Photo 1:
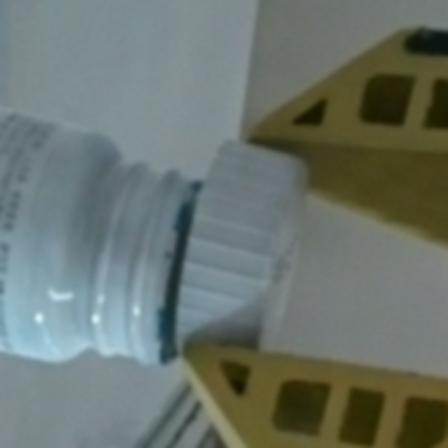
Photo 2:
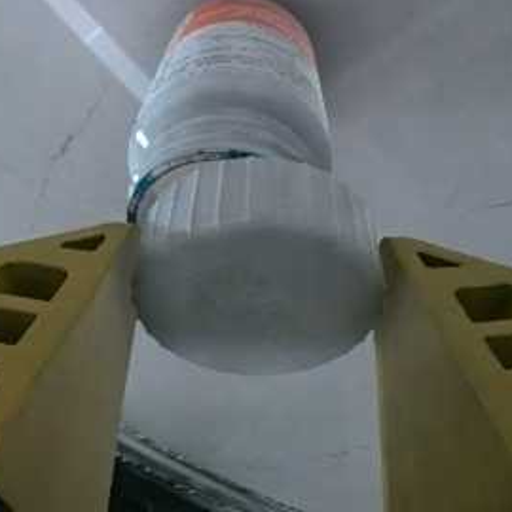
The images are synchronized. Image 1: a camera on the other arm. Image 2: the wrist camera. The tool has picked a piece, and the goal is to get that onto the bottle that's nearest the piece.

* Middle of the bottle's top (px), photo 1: [188, 273]
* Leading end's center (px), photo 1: [204, 248]
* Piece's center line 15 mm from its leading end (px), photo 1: [282, 268]
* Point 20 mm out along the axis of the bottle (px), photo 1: [293, 298]
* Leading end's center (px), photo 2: [259, 248]
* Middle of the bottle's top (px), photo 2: [223, 233]
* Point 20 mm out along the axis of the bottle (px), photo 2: [213, 317]
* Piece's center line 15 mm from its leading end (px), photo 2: [257, 312]
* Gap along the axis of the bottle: 1.0 mm
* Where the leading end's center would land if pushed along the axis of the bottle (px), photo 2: [259, 244]
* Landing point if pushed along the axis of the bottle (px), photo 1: [199, 247]

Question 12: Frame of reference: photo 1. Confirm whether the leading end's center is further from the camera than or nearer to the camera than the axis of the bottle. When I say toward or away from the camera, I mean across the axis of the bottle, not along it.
Further

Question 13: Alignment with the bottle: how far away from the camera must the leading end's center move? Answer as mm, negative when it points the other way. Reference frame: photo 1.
-4.6

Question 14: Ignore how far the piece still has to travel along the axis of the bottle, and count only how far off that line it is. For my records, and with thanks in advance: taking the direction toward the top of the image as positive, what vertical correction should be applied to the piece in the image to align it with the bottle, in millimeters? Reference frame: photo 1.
-5.3 mm

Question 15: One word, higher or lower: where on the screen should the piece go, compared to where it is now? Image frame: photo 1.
lower

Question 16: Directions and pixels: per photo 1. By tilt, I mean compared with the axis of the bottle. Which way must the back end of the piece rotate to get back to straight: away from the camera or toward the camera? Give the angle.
Toward the camera, 2°

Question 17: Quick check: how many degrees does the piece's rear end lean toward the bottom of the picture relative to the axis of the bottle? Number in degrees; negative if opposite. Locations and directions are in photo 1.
0
